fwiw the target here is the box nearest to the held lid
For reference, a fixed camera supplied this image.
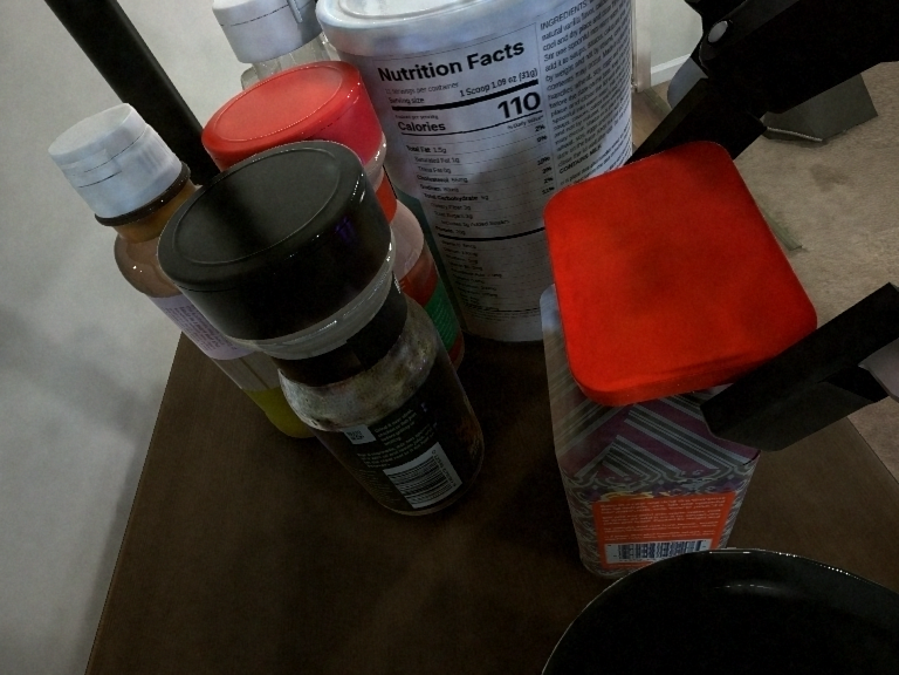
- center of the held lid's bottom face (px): (657, 272)
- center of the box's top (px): (633, 357)
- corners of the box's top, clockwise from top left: (535, 287), (690, 258), (778, 461), (562, 484)
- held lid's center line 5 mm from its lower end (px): (654, 258)
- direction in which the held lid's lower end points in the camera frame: [0.43, 0.54, 0.73]
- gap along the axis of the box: 23 mm
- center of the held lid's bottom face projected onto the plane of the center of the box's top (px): (654, 334)
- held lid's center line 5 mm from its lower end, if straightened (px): (657, 256)
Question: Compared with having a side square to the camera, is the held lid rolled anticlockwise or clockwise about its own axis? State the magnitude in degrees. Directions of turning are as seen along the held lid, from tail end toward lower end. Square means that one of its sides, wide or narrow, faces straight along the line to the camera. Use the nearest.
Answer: anticlockwise, 4 deg
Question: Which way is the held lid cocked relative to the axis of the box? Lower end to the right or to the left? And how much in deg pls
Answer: right, 9 deg
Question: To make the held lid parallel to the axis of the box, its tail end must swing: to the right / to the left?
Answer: right
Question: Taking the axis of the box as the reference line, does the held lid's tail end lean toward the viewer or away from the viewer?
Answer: toward
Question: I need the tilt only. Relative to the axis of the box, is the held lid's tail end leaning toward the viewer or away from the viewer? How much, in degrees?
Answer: toward, 6 deg
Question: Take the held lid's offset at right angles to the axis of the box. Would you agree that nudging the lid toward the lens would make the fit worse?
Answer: No
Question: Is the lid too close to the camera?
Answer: No.
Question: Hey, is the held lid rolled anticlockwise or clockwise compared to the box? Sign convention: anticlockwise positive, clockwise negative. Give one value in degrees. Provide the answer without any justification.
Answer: 0
